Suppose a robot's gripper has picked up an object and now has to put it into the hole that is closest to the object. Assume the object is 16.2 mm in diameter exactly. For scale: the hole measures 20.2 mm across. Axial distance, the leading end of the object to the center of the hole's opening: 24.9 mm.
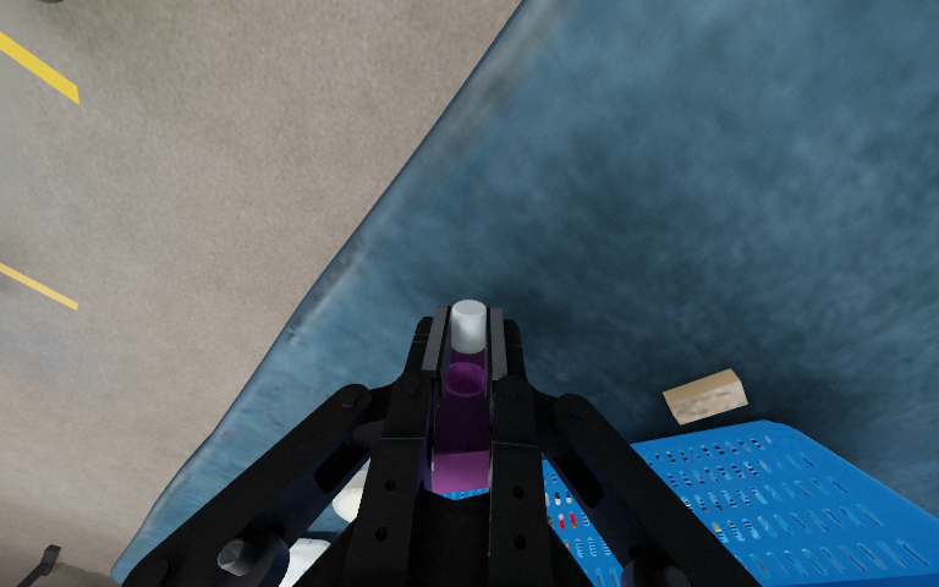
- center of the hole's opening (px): (464, 378)
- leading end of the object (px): (468, 342)
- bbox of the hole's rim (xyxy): [444, 364, 484, 393]
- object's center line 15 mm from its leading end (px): (469, 314)
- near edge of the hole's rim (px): (463, 394)
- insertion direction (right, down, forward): [-0.06, 0.87, 0.49]
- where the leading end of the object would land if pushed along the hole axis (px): (465, 382)
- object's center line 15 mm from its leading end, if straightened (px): (470, 315)
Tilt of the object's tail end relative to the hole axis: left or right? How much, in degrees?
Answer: left, 2 degrees
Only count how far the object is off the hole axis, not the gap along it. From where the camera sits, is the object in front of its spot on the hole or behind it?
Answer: in front
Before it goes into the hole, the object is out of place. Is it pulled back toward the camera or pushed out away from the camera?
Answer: Pulled back
